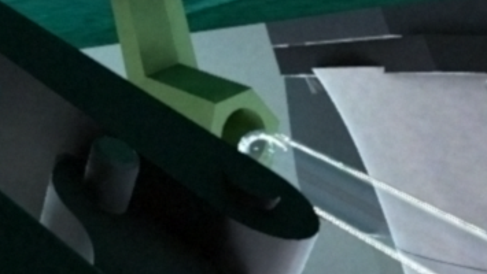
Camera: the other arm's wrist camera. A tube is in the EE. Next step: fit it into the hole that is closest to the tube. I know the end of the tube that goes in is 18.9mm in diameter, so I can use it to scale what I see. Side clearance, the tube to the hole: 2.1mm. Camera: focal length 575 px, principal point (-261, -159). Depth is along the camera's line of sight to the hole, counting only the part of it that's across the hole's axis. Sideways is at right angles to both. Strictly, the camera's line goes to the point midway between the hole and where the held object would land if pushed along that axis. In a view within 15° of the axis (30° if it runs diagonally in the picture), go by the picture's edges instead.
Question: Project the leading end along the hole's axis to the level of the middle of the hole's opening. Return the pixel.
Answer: (217, 132)

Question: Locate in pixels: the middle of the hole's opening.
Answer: (243, 137)

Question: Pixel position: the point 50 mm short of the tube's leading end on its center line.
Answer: (425, 238)

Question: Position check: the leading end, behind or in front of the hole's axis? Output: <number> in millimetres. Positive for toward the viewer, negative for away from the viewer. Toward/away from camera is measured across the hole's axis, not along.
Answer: 13

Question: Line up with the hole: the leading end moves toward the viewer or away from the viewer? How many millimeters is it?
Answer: away, 13 mm

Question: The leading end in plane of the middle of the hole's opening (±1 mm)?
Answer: no

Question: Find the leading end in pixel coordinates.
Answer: (246, 145)

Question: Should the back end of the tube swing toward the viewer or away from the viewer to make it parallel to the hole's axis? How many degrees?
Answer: away, 2°

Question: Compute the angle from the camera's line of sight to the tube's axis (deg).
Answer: 54°

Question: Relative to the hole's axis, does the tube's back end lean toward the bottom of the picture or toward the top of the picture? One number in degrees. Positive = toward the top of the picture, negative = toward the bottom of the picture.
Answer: -5

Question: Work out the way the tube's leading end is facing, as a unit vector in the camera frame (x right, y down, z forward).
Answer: [-0.16, -0.01, 0.99]

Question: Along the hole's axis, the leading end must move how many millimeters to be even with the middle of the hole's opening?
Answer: 11 mm

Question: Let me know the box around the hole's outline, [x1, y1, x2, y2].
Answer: [221, 107, 266, 167]
